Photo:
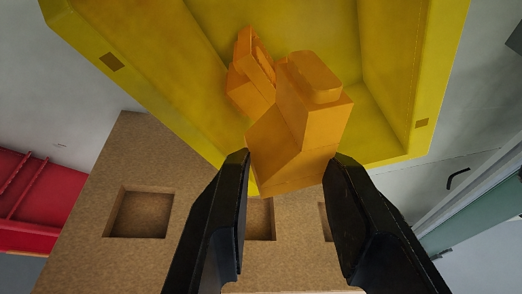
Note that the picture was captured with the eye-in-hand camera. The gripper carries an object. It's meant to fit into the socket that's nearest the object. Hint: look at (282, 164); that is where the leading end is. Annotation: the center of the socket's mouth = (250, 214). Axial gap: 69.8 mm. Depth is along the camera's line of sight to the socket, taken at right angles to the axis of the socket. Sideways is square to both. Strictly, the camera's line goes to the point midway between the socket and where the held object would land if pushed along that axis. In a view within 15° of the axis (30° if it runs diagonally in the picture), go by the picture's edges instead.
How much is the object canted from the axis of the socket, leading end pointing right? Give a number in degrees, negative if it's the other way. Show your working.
Leading end at (282, 164)
50 mm back along its center line: (291, 72)
If it were straight, that would be at (328, 80)
The difference has a component of 36.8 px left
At about 3.13 px/mm, that's 36.8 / 3.13 = 11.8 mm
Its rear end leans asin(11.8 / 50) = 14° that way, so its leading end points right
=> 14

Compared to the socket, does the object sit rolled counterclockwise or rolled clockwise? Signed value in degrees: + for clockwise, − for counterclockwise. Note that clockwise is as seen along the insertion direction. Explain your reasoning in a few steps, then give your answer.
Across its leading end, its midline runs from (252, 171) to (311, 157)
Matched to the socket, that would run from (251, 166) to (313, 163)
So it's rolled about 13° counterclockwise
=> -13

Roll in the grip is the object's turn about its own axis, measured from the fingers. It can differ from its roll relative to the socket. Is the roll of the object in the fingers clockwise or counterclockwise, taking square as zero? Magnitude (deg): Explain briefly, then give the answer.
Across its leading end, its midline runs from (252, 171) to (311, 157)
Square in the fingers, that would run from (251, 164) to (313, 164)
So it's rolled about 17° counterclockwise
=> 17° counterclockwise

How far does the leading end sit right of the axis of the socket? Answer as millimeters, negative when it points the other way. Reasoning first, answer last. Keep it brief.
Leading end at (282, 164), socket at (250, 214)
Gap along the axis ≈ 69.8 mm
Pushed straight in, it lands at (254, 215)
Its miss has a component of 4.0 px right
Scale that way ≈ 1.37 px/mm
Offset = 4.0 / 1.37 = 2.9 mm
=> 2.9

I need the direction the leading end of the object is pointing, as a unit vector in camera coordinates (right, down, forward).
[0.02, 0.65, 0.76]

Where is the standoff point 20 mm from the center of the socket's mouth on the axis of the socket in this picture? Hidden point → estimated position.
(256, 203)
